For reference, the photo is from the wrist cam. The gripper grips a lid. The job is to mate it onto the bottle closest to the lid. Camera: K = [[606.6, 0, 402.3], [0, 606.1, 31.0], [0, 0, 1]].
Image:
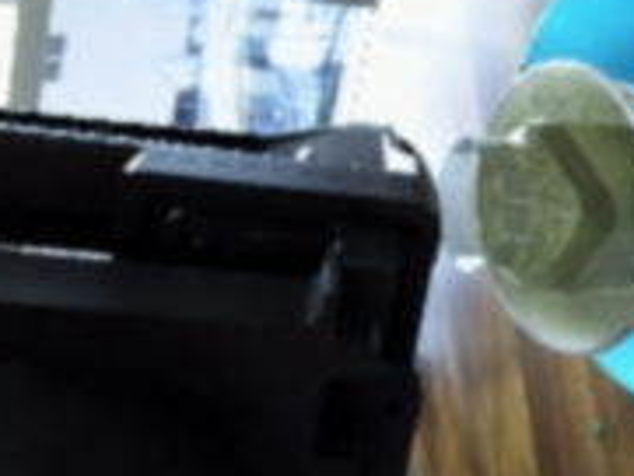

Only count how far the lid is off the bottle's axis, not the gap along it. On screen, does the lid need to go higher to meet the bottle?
Yes
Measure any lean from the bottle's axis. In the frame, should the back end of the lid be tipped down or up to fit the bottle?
up
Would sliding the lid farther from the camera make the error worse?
Yes
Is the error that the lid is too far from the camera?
Yes
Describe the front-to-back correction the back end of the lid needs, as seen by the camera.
Leaning away from the camera
